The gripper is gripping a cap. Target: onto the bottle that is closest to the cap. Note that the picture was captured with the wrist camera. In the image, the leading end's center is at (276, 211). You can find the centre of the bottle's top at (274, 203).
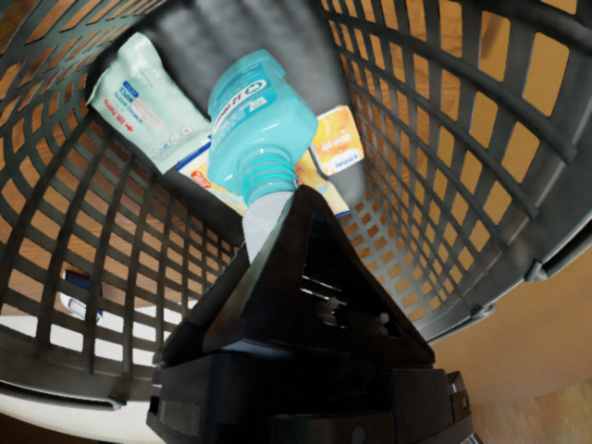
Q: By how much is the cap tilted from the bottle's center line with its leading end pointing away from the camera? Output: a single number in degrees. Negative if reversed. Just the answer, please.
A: -5.7

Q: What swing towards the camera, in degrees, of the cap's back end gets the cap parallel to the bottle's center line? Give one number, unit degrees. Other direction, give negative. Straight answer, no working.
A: +5.7

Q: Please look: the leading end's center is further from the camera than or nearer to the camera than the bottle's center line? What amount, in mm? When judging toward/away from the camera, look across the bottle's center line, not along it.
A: 3 mm further

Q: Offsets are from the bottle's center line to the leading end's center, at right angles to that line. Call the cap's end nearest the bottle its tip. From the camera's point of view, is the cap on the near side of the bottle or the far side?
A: The far side.

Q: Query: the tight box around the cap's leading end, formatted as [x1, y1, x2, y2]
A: [245, 191, 306, 228]

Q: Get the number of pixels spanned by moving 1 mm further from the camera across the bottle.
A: 1.4

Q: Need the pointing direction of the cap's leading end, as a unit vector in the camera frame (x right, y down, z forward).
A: [-0.24, -0.83, 0.50]

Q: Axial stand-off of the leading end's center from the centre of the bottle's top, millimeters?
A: 3 mm

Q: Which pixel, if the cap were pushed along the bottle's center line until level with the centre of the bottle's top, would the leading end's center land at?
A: (275, 207)
